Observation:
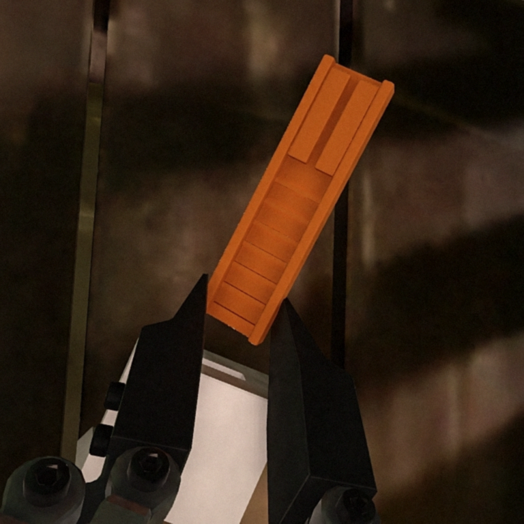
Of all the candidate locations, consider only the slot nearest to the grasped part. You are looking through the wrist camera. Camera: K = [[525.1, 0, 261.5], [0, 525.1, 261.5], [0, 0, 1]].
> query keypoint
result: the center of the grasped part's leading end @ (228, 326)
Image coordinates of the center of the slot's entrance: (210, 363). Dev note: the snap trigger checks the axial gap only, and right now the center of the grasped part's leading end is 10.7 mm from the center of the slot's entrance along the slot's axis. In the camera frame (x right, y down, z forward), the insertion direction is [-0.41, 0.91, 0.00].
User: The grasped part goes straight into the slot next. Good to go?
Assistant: Not yet. Swing the grasped part's back end 3° left and 6° away from the camera, pivoting on its leading end. Twist it 23° counterclockwise, as seen from its back end. Then guide it straight in.
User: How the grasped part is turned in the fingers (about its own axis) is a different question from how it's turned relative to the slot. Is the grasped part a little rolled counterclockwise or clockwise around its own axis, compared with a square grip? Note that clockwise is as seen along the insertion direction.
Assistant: Clockwise
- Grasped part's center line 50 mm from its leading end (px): (318, 152)
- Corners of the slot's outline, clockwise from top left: (175, 346), (243, 373), (246, 381), (175, 352)
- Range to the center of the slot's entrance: 14.0 cm
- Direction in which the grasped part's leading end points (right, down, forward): [-0.46, 0.88, 0.11]
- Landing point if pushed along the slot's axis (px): (211, 364)
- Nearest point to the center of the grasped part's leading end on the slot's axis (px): (227, 326)
